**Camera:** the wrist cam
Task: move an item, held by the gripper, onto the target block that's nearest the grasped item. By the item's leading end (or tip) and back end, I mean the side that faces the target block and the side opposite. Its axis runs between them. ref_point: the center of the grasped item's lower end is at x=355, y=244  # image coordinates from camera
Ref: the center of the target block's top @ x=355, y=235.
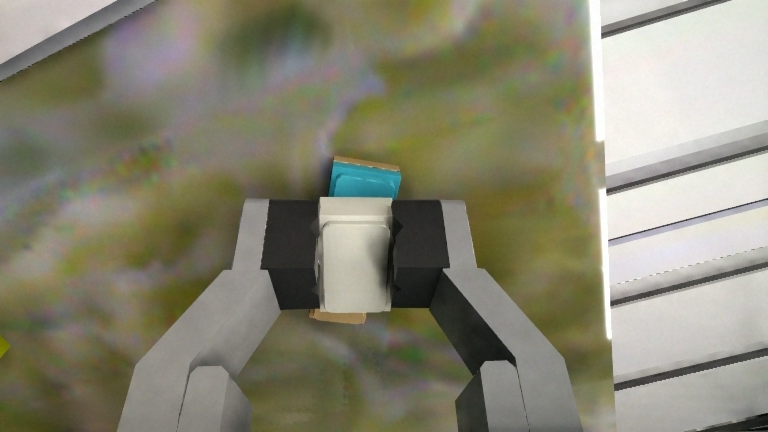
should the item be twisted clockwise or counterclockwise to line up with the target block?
clockwise
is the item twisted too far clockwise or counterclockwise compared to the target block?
counterclockwise
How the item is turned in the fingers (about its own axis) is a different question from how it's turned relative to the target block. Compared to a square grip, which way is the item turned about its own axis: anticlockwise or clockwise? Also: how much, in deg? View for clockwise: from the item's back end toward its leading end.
0 degrees
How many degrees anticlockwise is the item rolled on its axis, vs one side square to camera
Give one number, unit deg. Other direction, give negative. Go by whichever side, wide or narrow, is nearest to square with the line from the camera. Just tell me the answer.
-1
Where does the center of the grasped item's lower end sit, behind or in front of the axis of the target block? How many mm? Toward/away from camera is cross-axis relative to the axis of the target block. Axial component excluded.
0 mm
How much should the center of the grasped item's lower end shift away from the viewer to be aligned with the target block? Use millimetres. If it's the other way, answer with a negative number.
0
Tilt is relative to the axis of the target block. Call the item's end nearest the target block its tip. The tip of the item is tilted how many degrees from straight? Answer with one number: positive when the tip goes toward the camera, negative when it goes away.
-3°
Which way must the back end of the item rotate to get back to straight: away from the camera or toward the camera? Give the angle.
Away from the camera, 3°
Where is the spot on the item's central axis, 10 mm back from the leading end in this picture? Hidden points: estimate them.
x=355, y=267
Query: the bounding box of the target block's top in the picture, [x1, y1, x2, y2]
[318, 174, 397, 288]
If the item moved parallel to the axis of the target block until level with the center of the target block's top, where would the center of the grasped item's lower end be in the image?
x=355, y=235
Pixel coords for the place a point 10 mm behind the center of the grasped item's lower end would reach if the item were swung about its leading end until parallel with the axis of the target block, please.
x=355, y=269
